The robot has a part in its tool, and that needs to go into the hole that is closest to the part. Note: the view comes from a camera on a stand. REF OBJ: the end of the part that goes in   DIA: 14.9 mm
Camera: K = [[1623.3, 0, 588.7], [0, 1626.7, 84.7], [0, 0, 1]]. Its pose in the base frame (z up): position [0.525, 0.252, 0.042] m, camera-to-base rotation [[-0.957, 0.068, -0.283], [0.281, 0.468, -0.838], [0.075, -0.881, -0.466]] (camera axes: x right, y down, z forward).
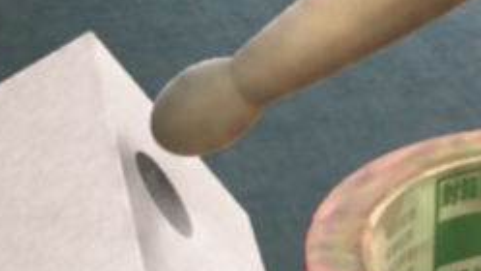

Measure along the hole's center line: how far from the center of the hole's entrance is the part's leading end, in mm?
5.4 mm

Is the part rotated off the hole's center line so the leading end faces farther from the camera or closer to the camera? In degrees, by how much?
20° farther

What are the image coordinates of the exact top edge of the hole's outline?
(137, 151)

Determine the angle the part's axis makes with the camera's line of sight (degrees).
57

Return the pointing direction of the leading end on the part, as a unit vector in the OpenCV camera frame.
[-0.82, 0.48, 0.33]

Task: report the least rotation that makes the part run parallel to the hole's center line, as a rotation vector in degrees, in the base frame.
[9, -11, 15]

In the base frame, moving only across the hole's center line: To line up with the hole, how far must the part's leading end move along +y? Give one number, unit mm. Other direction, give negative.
+0.2

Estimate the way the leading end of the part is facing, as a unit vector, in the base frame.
[0.72, -0.28, -0.63]

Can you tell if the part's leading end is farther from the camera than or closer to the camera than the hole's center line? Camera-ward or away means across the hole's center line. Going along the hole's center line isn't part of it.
Closer

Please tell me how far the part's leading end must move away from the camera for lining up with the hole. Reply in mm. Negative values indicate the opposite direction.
+4.5

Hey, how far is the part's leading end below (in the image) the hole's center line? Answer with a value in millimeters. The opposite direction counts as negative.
-8.9

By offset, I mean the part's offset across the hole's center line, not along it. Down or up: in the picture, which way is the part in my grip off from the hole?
up

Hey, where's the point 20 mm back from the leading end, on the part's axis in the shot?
(244, 83)

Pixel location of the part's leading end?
(159, 138)

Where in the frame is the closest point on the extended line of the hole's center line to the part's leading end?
(190, 179)

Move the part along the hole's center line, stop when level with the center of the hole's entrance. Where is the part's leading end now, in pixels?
(132, 154)

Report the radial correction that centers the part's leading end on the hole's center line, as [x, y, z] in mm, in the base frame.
[-5.0, 0.2, -8.6]

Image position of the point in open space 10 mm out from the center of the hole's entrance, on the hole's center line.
(213, 165)

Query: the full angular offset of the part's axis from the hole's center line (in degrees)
20
